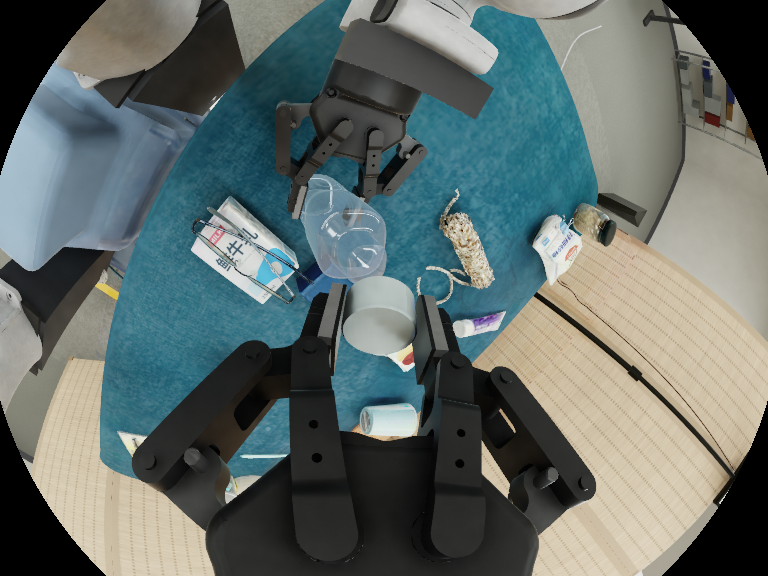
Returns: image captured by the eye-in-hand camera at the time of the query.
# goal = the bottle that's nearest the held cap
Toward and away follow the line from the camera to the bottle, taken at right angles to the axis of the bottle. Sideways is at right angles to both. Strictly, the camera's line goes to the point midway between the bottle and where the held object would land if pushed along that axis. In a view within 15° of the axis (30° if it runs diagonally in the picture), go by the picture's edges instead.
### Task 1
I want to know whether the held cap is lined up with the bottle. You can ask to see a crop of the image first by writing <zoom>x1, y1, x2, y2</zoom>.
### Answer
<zoom>310, 220, 480, 390</zoom>
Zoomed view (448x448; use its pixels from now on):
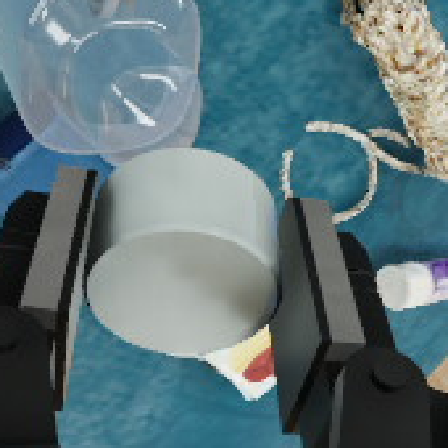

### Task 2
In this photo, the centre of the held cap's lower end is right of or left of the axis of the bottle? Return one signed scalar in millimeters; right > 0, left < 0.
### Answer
-6.6

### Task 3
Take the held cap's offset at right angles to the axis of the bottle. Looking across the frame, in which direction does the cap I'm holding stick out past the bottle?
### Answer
To the left.

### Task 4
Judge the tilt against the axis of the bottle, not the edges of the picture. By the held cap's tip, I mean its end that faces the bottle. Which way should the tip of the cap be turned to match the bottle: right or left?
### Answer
Left

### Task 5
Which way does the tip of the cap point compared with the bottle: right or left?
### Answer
Right
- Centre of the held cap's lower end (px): (185, 220)
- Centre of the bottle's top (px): (150, 118)
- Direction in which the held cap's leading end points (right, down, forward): [0.02, -0.67, 0.75]
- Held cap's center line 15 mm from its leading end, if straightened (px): (219, 270)
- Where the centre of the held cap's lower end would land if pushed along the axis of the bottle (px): (120, 126)
